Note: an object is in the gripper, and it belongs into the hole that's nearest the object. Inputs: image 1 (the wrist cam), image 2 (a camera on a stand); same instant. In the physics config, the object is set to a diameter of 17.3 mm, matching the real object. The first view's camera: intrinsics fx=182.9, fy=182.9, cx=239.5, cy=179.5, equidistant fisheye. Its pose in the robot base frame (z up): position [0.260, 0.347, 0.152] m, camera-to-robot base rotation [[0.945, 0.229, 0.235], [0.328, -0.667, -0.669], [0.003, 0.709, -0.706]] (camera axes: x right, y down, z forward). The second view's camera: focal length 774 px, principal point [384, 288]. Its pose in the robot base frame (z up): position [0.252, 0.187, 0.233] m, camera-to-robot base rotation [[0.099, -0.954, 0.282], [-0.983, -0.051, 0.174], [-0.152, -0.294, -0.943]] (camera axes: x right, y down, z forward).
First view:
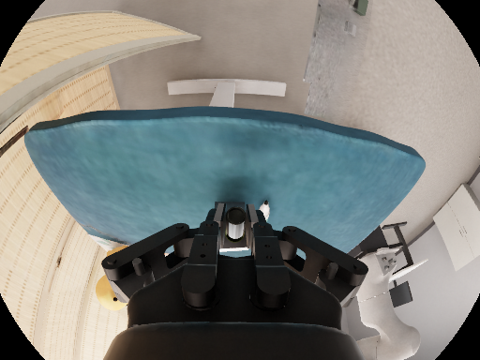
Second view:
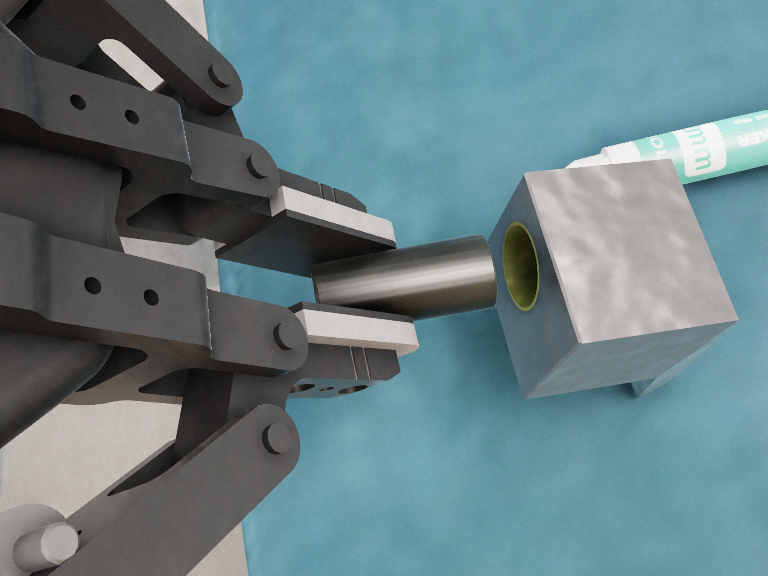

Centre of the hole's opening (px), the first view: [234, 232]
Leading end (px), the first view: [235, 230]
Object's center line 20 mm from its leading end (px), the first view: [235, 223]
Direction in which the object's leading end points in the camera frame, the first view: [-0.04, 0.55, 0.83]
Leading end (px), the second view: [486, 271]
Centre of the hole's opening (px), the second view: [519, 266]
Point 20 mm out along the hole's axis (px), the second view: [436, 276]
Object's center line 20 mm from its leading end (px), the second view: [400, 285]
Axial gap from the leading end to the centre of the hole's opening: 0.8 cm
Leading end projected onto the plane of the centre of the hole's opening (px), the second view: [518, 267]
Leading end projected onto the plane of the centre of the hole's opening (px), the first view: [235, 231]
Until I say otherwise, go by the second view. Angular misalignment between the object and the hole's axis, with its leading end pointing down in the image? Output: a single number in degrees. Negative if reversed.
-3
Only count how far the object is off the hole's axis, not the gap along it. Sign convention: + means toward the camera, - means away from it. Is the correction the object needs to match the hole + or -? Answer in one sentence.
The correction is +.
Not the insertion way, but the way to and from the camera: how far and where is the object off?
1 mm too far from the camera
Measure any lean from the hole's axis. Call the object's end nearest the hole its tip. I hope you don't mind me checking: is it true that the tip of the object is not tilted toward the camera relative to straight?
No
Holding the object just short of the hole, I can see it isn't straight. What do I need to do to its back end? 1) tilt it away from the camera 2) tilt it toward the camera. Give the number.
2
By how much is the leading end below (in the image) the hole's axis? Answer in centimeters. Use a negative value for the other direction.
0.0
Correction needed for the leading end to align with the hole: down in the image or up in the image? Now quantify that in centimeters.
0.0 cm
